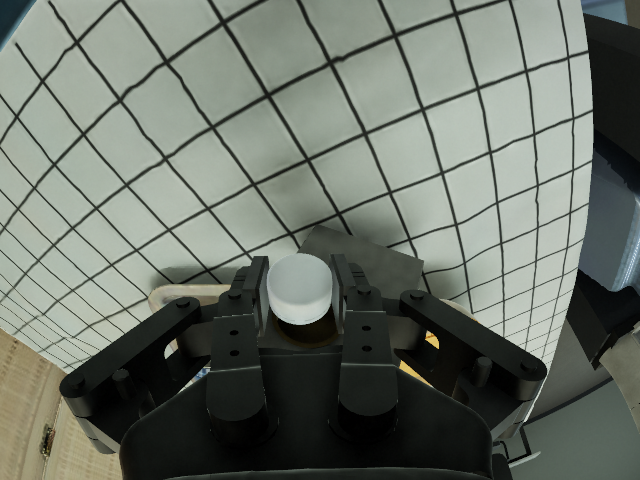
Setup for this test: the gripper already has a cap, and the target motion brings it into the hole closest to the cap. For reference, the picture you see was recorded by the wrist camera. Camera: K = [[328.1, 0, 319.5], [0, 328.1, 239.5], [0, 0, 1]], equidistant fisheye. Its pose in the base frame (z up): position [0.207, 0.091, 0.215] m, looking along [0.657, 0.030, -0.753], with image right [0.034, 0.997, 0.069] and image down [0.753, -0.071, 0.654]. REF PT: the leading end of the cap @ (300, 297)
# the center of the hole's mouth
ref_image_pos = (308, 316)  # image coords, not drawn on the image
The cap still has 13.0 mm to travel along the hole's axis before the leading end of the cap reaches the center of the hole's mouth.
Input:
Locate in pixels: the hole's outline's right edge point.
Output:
(339, 320)

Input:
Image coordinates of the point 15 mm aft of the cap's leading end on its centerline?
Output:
(299, 279)

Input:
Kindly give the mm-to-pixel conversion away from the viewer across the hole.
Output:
1.5

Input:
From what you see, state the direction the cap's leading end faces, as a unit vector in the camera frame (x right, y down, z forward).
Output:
[-0.03, 0.69, 0.73]

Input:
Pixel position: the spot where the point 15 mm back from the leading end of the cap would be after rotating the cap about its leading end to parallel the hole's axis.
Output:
(302, 277)

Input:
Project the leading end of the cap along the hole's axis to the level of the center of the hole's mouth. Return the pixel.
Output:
(298, 313)

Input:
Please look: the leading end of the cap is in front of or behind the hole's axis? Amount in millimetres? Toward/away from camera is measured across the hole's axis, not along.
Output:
behind, 1 mm

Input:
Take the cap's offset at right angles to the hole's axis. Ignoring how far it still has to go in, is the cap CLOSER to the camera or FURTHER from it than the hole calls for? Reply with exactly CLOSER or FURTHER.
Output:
FURTHER

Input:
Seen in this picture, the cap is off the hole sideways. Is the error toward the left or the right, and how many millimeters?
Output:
Toward the left, 5 mm

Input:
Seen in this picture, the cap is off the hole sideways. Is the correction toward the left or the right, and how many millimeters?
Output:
Toward the right, 5 mm

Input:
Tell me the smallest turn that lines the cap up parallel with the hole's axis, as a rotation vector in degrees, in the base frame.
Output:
[-1, -6, -6]

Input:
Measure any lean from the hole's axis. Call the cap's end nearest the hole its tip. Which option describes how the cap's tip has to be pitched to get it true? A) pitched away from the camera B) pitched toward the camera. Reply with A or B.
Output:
B

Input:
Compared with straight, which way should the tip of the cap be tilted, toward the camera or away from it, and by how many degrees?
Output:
Toward the camera, 7°

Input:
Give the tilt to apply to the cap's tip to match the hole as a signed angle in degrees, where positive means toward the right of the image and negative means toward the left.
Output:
-5°

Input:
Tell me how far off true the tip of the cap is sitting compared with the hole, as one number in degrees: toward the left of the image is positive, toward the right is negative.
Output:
-5°

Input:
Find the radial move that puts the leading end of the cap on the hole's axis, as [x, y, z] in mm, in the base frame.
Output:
[0.8, 5.1, 2.1]

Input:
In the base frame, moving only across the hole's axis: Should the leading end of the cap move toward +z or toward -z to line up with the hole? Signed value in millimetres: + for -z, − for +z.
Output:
-2
